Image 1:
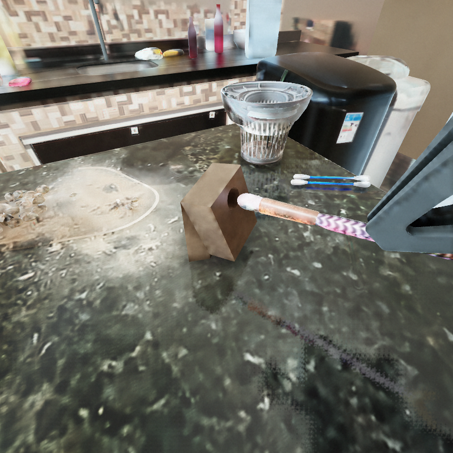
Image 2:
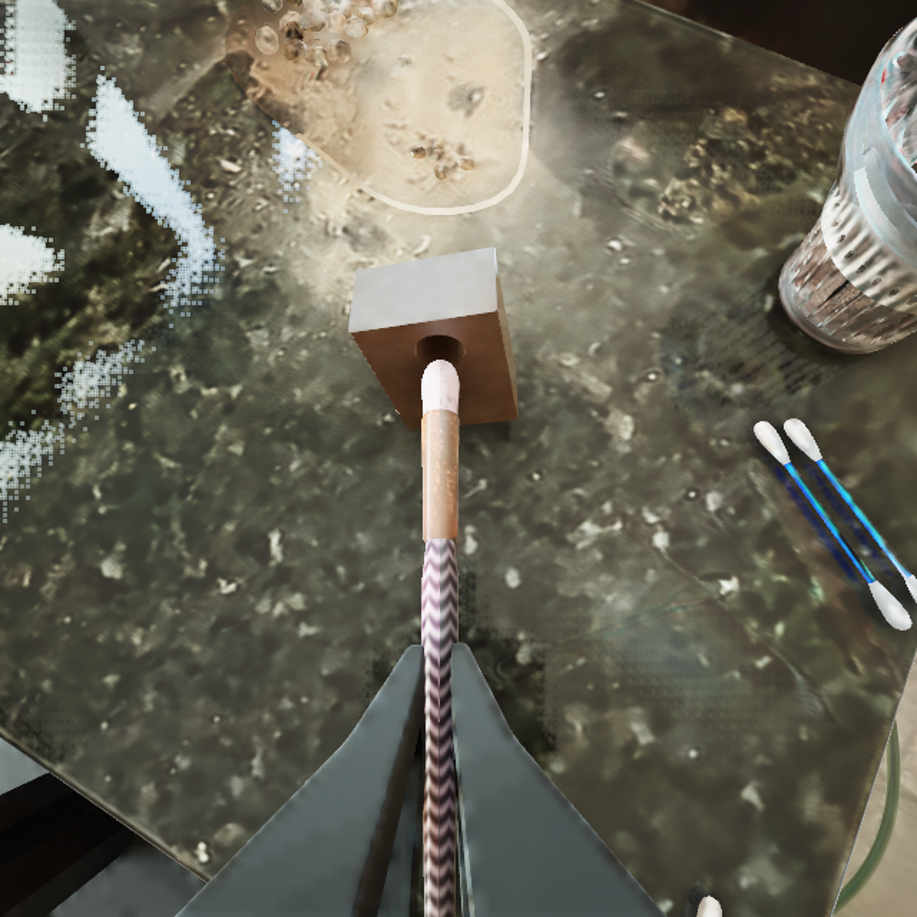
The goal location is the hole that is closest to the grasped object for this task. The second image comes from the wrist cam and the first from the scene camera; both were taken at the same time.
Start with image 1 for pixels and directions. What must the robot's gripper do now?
Tilt the grasped object's tail end 5.1° toward the top of the picture and 4.3° to the near side, pivoting on its leading end. Then slide it straight in.
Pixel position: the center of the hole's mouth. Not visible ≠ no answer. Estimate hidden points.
(233, 198)
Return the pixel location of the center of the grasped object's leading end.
(237, 199)
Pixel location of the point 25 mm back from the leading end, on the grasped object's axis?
(277, 209)
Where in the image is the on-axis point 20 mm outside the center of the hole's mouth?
(263, 202)
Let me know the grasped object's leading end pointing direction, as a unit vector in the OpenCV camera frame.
[-0.86, -0.27, 0.44]
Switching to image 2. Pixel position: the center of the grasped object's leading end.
(440, 361)
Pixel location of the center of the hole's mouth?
(439, 352)
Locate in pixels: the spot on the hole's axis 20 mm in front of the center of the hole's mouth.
(438, 418)
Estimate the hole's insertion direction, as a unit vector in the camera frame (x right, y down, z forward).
[0.00, -0.90, 0.45]
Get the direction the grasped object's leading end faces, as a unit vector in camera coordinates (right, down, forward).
[-0.01, -0.94, 0.34]
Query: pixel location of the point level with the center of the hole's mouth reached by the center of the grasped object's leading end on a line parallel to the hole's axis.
(440, 352)
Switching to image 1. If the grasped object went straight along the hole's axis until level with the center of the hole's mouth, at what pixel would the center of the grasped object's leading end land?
(233, 198)
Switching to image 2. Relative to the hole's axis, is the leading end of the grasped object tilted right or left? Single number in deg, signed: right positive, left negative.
-0.9
